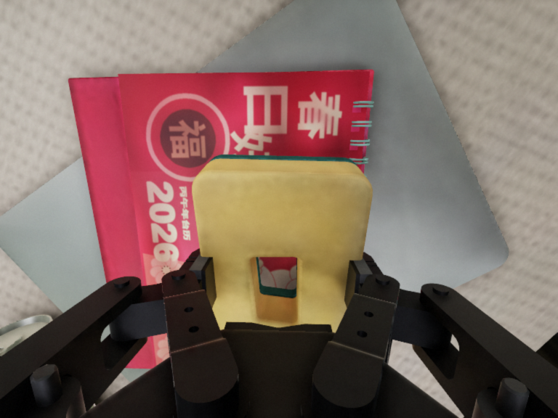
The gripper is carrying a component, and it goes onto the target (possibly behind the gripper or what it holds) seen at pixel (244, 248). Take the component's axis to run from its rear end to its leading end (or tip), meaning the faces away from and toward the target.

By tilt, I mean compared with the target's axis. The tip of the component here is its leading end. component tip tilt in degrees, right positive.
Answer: -2
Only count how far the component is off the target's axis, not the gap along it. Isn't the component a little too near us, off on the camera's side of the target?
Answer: Yes
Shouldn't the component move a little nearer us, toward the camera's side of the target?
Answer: No
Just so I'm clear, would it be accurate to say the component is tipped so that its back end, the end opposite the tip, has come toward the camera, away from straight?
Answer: No
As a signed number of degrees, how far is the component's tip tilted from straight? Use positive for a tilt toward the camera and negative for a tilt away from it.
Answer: +7°
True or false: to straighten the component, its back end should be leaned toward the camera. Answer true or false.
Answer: true
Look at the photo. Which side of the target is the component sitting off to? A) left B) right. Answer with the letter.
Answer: B
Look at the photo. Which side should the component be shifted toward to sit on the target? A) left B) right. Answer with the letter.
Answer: A
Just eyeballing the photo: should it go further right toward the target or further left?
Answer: It should go further left.
